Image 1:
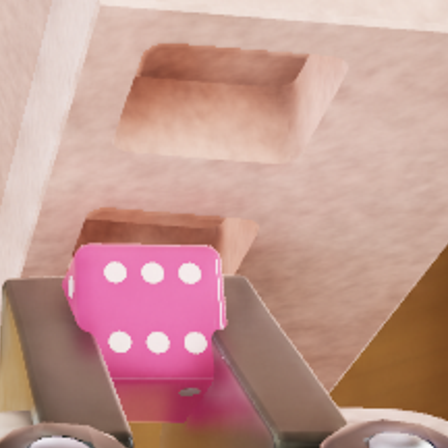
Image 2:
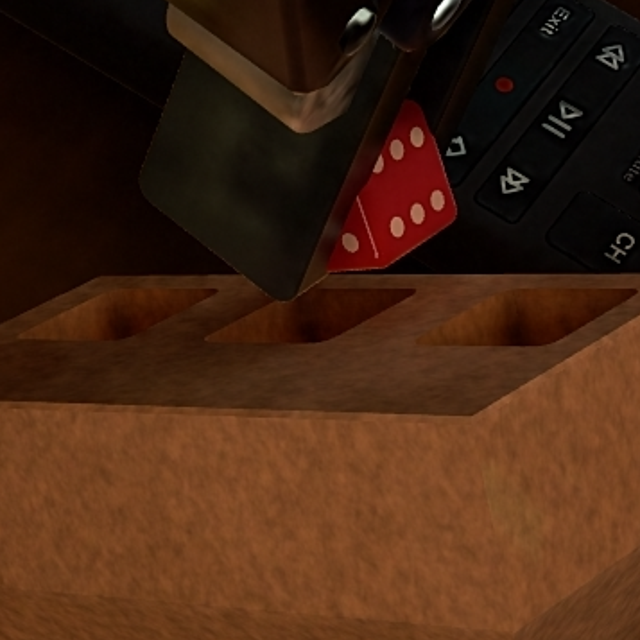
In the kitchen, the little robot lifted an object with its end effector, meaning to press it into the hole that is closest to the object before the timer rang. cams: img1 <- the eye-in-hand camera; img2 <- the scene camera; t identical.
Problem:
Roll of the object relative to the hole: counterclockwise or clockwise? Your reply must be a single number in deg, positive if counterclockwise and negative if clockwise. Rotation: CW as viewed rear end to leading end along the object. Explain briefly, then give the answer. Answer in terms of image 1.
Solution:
Across its leading end, its midline runs from [63, 267] to [204, 269]
Matched to the hole, that would run from [62, 268] to [204, 268]
So it's rolled about 1° clockwise
Answer: -1
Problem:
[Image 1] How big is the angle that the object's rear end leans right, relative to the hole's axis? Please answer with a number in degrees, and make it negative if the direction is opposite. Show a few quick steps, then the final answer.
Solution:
Leading end at [133, 268]
10 mm back along its center line: [140, 363]
If it were straight, that would be at [133, 360]
The difference has a component of 7.5 px right
At about 10.6 px/mm, that's 7.5 / 10.6 = 0.7 mm
Its rear end leans asin(0.7 / 10) = 4° that way, so its leading end points left
Answer: 4
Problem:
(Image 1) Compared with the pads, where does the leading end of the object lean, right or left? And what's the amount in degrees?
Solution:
Right, 1°
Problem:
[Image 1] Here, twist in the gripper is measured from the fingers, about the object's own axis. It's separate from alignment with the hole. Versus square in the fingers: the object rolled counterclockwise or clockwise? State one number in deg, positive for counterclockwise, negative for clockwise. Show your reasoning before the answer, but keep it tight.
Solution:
Across its leading end, its midline runs from [63, 267] to [204, 269]
Square in the fingers, that would run from [62, 268] to [204, 268]
So it's rolled about 2° clockwise
Answer: -2
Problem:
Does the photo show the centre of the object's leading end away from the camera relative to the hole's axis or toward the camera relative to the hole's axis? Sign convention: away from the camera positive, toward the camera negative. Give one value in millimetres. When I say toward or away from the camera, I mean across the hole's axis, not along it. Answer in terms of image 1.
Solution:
-7.9
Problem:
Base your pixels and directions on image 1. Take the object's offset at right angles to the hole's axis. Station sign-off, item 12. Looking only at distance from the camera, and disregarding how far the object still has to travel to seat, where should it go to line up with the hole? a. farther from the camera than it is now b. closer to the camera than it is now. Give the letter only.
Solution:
a
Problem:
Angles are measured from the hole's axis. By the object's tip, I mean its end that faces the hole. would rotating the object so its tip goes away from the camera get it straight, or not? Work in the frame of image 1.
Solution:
yes
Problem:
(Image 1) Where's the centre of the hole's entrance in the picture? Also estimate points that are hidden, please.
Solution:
[158, 254]
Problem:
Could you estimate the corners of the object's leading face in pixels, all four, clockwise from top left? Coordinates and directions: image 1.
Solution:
[76, 237], [223, 239], [186, 297], [50, 295]
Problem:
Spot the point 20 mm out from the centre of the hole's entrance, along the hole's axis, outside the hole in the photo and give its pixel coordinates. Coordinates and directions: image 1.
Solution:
[158, 432]
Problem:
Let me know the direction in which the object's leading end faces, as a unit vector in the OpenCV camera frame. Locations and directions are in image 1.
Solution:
[0.00, -0.94, 0.35]
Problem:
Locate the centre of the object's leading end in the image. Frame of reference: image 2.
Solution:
[376, 249]
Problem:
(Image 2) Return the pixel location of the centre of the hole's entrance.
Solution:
[310, 315]
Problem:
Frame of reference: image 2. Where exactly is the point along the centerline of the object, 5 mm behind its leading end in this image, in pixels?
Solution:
[361, 205]
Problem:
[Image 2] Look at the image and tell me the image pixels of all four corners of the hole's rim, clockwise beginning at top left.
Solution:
[196, 341], [298, 288], [425, 288], [323, 343]
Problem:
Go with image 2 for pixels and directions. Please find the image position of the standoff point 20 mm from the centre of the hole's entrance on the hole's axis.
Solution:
[270, 131]
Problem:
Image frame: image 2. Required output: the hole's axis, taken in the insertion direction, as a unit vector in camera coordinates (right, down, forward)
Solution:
[0.22, 0.96, 0.20]
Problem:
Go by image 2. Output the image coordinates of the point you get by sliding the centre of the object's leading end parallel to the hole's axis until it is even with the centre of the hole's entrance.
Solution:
[387, 302]
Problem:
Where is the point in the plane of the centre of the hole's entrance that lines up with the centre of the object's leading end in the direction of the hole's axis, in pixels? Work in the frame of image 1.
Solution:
[133, 217]
